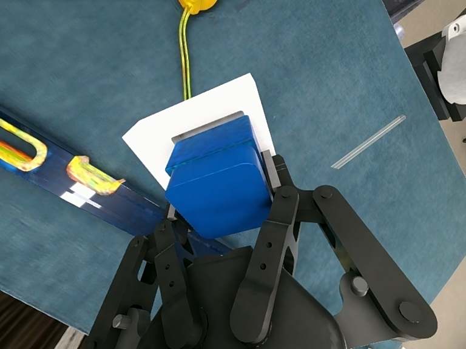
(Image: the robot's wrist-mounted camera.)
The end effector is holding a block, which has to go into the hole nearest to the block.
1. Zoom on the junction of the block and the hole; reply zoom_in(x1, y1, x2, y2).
zoom_in(160, 70, 330, 240)
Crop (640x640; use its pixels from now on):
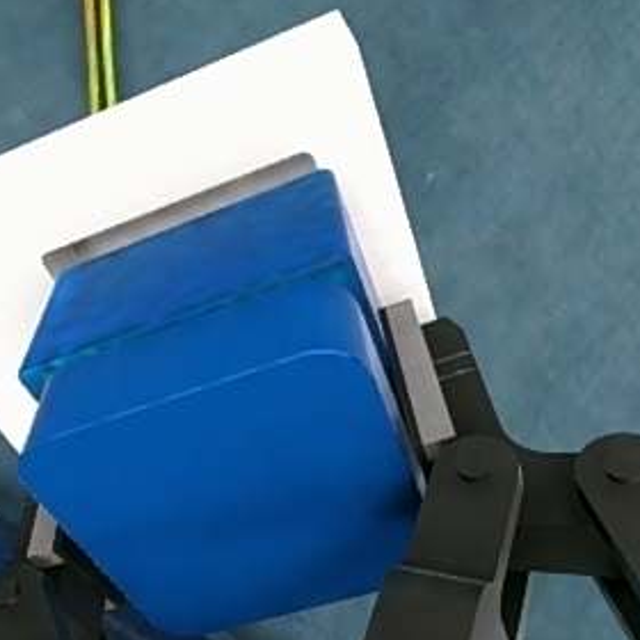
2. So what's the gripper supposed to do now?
Swing the block's rear end 3° towards the camera, pivoting on its leading end. Move the block 4.3 mm left and 0.7 mm towards the camera. Then slide it straight in.
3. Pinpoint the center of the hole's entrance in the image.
[228, 324]
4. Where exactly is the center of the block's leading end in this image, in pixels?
[246, 337]
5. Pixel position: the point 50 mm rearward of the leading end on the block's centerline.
[245, 502]
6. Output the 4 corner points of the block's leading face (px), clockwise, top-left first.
[54, 273], [331, 164], [412, 393], [185, 463]
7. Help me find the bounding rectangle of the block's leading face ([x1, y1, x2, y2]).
[54, 164, 412, 463]
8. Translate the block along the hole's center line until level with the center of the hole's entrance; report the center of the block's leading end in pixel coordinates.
[246, 328]
